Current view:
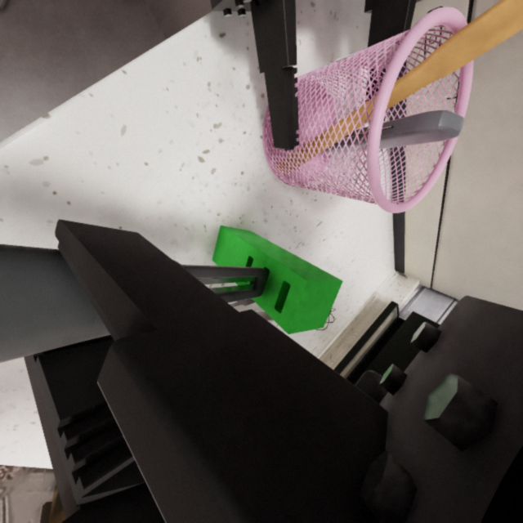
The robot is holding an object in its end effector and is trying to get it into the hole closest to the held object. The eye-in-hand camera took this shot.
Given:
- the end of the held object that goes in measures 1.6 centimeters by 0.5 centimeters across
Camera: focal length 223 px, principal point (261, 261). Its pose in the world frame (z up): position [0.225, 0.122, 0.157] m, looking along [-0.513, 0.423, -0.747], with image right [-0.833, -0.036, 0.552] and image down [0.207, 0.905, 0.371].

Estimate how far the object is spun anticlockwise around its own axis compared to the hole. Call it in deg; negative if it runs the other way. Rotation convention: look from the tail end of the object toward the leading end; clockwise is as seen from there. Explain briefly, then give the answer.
Across its leading end, its midline runs from (259, 294) to (263, 269)
Matched to the hole, that would run from (257, 293) to (266, 270)
So it's rolled about 14° anticlockwise
Answer: 14

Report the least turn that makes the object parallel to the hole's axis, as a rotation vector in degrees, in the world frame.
[6, 20, 7]

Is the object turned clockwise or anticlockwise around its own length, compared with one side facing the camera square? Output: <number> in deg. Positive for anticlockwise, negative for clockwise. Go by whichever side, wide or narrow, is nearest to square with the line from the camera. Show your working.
Across its leading end, its midline runs from (259, 294) to (263, 269)
Square to the camera, that would run from (262, 294) to (260, 269)
So it's rolled about 16° clockwise
Answer: -16

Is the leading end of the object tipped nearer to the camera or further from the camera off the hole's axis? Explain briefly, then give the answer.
If it were straight, the object would be seen about 52° from end-on
It's seen about 30° from end-on
Its tail end leans 52 - 30 = 22° nearer to the camera, so its leading end points further from the camera
Answer: Further

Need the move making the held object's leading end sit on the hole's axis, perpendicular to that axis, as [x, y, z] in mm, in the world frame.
[0.0, 0.1, -0.3]

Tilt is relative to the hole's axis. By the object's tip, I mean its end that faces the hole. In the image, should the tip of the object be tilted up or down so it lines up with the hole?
down

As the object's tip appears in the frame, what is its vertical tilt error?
Tip tilted up

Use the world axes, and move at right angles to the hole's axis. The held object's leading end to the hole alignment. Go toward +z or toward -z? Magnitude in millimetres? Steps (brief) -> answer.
Move toward the bottom of the picture ≈ 0.0 mm, along [0.26, 0.86, 0.43]
Move further from the camera ≈ 0.3 mm, along [0.12, 0.41, -0.90]
z: 0.0 × 0.43 + 0.3 × -0.9 = -0.3 mm
Answer: -z, 0.3 mm
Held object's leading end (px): (261, 281)
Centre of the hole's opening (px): (263, 281)
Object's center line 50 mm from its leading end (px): (193, 287)
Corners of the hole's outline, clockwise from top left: (264, 266), (270, 270), (261, 297), (256, 292)
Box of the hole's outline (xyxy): [256, 266, 270, 297]
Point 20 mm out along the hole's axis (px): (232, 281)
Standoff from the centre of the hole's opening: 1.1 mm
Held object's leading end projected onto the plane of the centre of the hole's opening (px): (263, 281)
